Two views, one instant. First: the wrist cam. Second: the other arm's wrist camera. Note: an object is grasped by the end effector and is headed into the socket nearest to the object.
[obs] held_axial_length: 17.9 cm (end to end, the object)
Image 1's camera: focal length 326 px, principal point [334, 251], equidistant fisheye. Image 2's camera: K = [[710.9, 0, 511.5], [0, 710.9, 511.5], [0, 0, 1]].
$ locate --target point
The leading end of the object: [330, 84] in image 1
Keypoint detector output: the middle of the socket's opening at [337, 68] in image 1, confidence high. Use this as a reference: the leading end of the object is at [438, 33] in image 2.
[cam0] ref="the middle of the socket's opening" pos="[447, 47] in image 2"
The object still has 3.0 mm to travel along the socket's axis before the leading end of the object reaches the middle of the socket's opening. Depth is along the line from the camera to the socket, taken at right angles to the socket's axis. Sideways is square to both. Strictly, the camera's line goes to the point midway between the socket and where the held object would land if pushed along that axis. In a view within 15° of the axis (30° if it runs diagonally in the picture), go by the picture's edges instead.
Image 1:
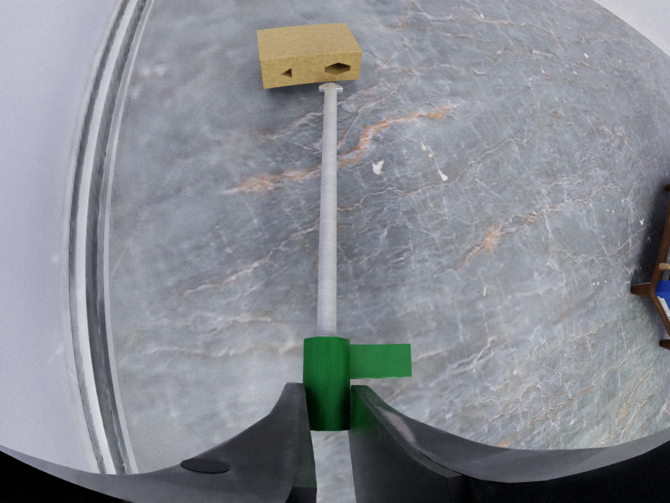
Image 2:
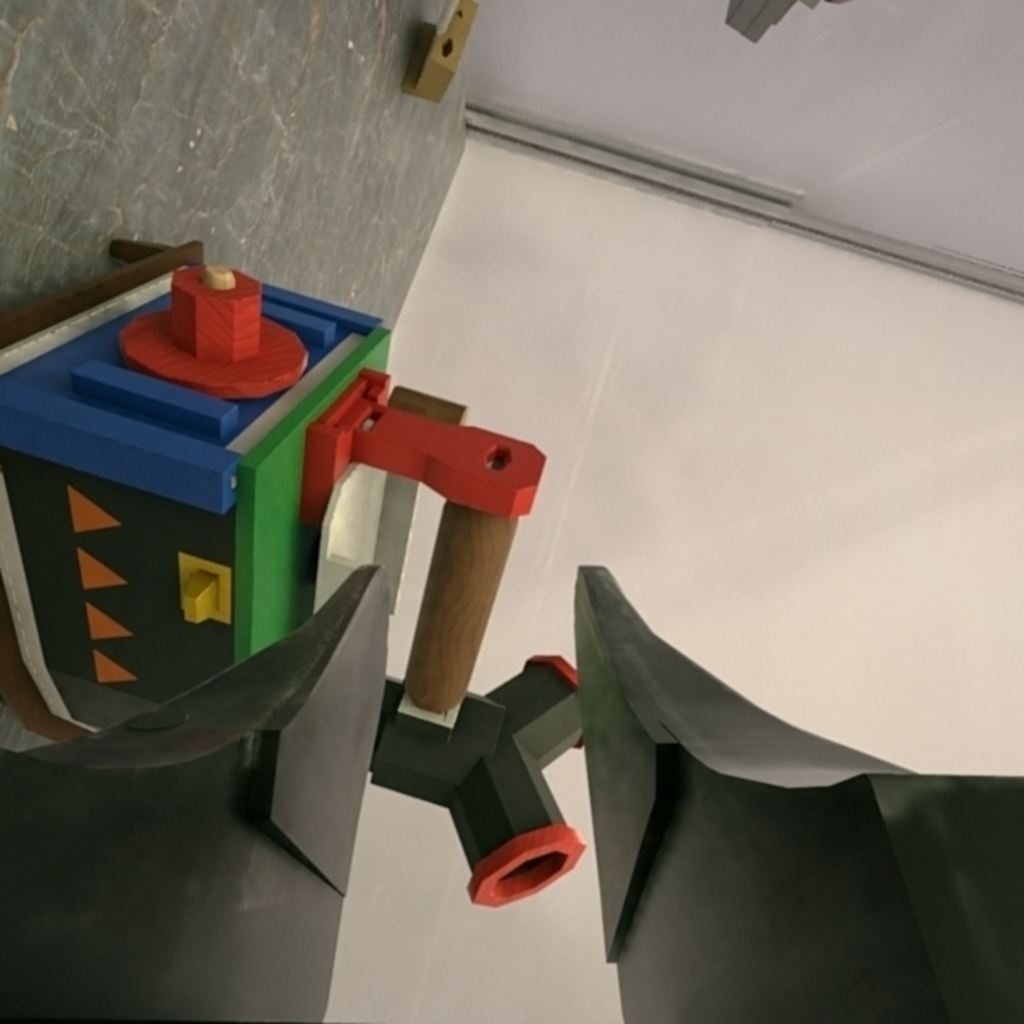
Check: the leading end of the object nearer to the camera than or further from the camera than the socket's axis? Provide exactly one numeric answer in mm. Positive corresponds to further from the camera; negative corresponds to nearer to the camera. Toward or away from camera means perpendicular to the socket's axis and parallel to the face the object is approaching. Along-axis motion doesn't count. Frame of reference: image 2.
+4
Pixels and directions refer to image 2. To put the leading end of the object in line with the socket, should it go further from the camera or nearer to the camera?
Nearer
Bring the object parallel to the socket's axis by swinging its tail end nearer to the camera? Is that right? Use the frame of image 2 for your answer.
Yes
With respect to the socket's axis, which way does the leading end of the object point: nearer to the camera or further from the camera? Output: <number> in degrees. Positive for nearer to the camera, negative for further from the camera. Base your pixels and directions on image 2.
+12
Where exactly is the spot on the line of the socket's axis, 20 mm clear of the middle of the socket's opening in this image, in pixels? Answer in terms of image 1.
[345, 87]
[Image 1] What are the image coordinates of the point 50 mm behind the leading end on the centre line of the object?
[329, 140]
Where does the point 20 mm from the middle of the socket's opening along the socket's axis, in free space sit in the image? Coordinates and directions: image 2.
[455, 30]
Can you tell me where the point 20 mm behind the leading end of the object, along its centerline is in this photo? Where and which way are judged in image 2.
[448, 10]
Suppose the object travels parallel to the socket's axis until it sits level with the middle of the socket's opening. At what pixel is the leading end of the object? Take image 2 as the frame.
[437, 35]
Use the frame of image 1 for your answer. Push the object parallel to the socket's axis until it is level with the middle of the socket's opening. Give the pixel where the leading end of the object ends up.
[329, 81]
